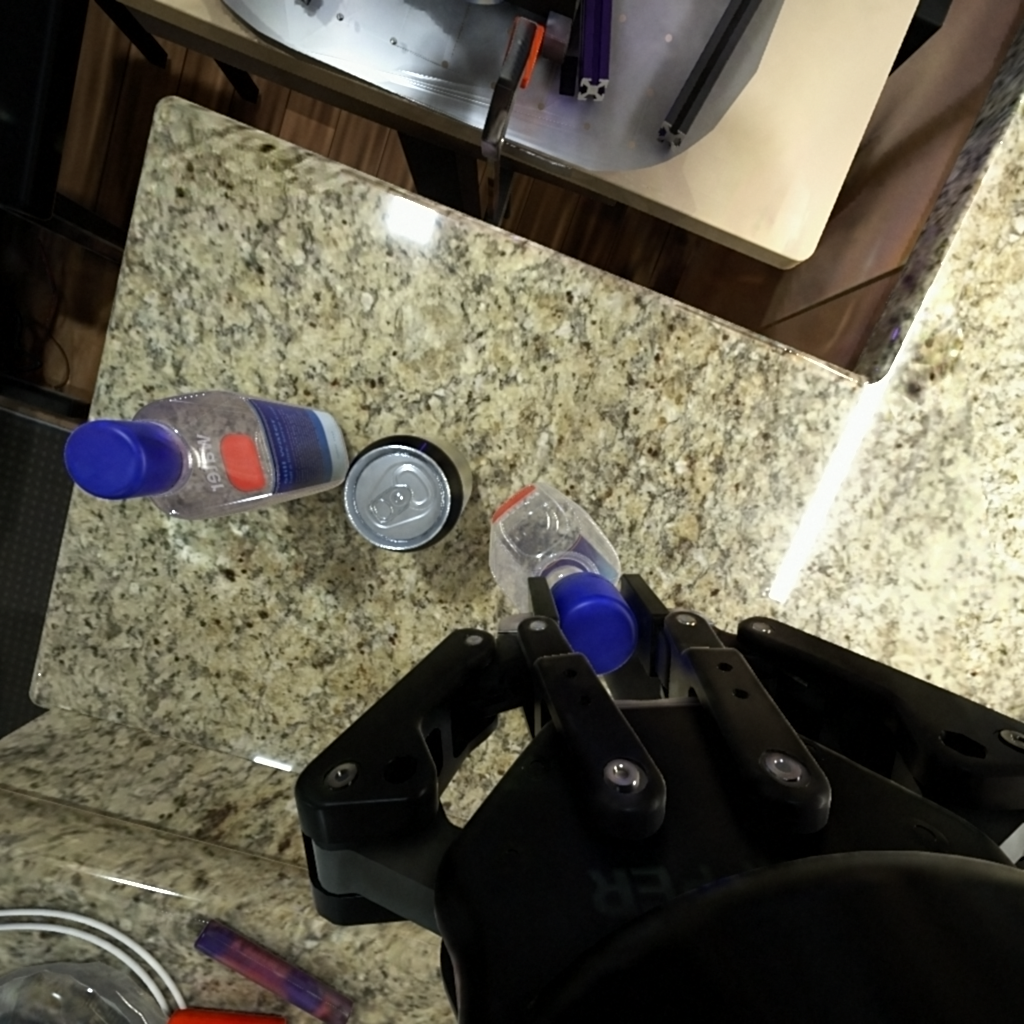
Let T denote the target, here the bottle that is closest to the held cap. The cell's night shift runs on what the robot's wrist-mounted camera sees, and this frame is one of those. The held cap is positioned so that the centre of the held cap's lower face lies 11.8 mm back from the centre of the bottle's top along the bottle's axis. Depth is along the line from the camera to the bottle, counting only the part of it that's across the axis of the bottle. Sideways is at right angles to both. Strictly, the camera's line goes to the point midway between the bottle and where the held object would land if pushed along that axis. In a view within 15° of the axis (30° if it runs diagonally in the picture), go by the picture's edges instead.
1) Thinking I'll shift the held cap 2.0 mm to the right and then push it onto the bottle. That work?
No. That move goes the wrong way. Tilt the held cap's back end 4 deg toward the viewer, pivoting on its leading end. Shift the held cap 2.0 mm to the left. Then guide it straight on.

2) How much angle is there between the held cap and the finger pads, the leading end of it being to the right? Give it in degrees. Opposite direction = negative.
-1

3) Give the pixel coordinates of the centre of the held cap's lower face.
(582, 608)

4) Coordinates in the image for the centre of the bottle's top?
(572, 601)

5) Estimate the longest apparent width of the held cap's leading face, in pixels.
79 px

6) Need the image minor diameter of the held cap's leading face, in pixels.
72 px

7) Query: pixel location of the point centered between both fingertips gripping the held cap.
(580, 597)

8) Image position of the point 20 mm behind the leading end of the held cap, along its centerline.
(594, 634)

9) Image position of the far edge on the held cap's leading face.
(598, 640)

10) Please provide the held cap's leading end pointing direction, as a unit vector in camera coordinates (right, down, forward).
[-0.05, -0.22, 0.97]

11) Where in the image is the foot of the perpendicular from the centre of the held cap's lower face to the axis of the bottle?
(578, 612)

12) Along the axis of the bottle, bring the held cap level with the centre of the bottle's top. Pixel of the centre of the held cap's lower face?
(576, 597)

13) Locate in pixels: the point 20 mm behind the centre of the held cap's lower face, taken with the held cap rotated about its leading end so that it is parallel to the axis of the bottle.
(593, 630)
